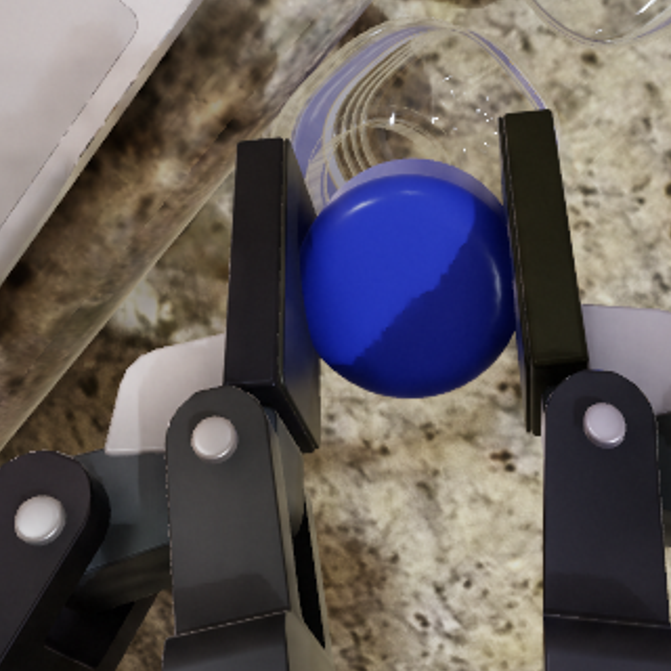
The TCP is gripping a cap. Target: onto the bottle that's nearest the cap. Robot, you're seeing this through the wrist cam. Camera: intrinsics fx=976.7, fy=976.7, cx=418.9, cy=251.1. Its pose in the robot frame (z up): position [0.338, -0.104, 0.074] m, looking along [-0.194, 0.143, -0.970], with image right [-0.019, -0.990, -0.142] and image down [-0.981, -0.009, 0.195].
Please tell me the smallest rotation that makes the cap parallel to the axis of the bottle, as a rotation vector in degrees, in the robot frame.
[-6, 0, 0]
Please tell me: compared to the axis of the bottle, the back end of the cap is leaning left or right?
right
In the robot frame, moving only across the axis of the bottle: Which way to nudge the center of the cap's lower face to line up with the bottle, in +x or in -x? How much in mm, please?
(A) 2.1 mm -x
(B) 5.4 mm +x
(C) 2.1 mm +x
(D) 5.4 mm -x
B
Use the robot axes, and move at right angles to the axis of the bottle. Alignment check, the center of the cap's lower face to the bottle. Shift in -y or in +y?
+y
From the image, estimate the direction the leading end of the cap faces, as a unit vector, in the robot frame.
[0.01, 0.10, -1.00]
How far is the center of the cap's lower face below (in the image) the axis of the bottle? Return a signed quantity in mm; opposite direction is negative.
5.1
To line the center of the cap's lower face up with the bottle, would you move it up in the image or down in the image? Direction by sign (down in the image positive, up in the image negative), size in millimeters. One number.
-5.1
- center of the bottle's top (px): (371, 197)
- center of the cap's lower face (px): (414, 263)
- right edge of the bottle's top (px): (442, 199)
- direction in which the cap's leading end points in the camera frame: [0.05, -0.20, 0.98]
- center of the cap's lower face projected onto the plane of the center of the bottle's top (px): (440, 227)
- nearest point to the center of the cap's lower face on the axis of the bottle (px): (331, 227)
